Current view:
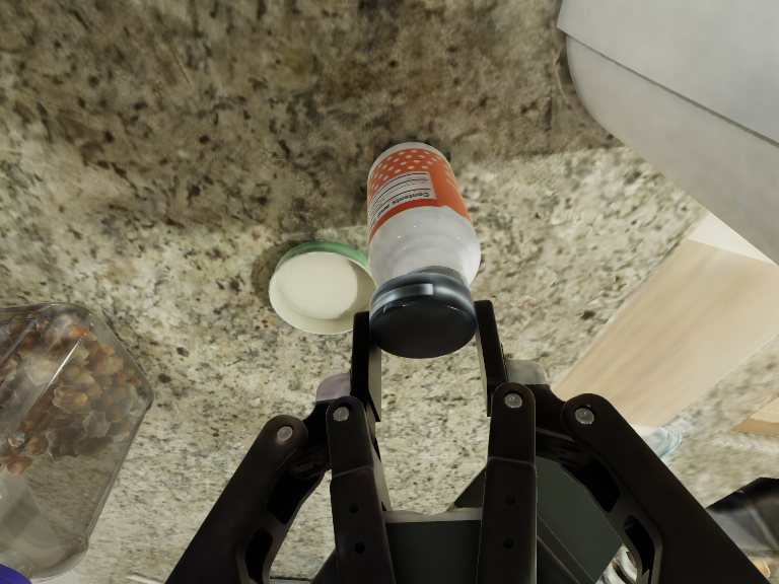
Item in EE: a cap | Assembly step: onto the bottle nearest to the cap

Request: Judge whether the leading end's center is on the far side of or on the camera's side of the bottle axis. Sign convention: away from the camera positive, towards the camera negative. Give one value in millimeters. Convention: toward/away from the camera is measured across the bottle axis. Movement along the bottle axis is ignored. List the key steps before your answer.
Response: Leading end at [420, 304], bottle at [431, 296]
Gap along the axis ≈ 5.8 mm
Pushed straight on, it lands at [419, 294]
Its miss has a component of 4.1 px towards the camera
Scale that way ≈ 1.84 px/mm
Offset = 4.1 / 1.84 = 2.2 mm
Final answer: -2.2

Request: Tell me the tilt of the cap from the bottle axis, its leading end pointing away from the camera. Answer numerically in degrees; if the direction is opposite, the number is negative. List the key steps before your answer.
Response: Leading end at [420, 304]
10 mm back along its center line: [422, 325]
If it were straight, that would be at [423, 322]
The difference has a component of 3.8 px away from the camera
At about 1.87 px/mm, that's 3.8 / 1.87 = 2.0 mm
Its tail end leans asin(2.0 / 10) = 12° that way, so its leading end points towards the camera
Final answer: -12

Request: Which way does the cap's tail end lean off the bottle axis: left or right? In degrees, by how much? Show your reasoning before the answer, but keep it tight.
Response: Leading end at [420, 304]
10 mm back along its center line: [422, 325]
If it were straight, that would be at [423, 322]
The difference has a component of 2.1 px left
At about 2.66 px/mm, that's 2.1 / 2.66 = 0.8 mm
Its tail end leans asin(0.8 / 10) = 5° that way, so its leading end points right
Final answer: 5 degrees left

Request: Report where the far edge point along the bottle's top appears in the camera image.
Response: [435, 323]

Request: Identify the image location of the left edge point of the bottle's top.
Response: [392, 303]

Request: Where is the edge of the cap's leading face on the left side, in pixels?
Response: [370, 309]

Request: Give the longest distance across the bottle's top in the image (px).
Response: 78

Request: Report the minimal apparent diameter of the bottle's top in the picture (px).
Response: 58

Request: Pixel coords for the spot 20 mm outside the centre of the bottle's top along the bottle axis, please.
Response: [437, 332]

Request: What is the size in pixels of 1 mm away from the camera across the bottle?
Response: 1.8

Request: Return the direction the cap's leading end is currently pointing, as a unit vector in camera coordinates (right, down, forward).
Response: [0.00, -0.80, 0.60]
